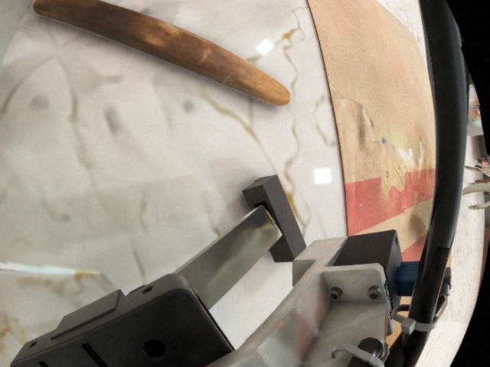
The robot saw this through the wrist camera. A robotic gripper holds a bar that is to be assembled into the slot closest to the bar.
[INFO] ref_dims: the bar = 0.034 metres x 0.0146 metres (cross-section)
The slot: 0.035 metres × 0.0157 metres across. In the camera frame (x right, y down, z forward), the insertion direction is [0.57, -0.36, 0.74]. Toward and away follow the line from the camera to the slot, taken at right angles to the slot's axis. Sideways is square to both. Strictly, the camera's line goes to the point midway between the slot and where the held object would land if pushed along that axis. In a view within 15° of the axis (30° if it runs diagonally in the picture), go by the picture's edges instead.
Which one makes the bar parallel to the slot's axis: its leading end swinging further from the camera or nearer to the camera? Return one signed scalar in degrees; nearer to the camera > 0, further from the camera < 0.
-1
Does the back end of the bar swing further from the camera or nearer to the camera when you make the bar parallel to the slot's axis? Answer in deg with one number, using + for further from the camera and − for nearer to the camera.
-1
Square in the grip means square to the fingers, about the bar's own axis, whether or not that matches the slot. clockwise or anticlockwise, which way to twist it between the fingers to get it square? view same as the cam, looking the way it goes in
clockwise
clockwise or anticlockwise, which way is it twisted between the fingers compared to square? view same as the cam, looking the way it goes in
anticlockwise
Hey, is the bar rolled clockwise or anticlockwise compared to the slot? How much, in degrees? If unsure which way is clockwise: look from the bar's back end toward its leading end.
11 deg anticlockwise
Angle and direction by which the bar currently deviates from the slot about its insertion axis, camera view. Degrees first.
11° counterclockwise
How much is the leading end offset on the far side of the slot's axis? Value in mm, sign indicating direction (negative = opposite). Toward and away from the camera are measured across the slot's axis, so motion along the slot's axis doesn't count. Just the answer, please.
-11.3
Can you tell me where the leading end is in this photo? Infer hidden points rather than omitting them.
(267, 221)
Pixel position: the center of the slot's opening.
(266, 217)
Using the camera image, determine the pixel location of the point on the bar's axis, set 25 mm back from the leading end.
(253, 235)
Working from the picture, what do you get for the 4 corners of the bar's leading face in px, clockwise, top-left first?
(253, 209), (263, 204), (282, 234), (272, 238)
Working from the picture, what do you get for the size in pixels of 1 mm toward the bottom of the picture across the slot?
1.0
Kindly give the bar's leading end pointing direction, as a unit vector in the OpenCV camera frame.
[0.58, -0.37, 0.72]
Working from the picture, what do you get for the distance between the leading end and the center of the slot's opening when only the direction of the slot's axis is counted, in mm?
14.0
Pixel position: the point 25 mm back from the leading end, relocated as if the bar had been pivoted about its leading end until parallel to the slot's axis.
(253, 235)
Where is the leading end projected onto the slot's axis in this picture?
(258, 224)
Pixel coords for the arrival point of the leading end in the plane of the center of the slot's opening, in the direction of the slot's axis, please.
(275, 215)
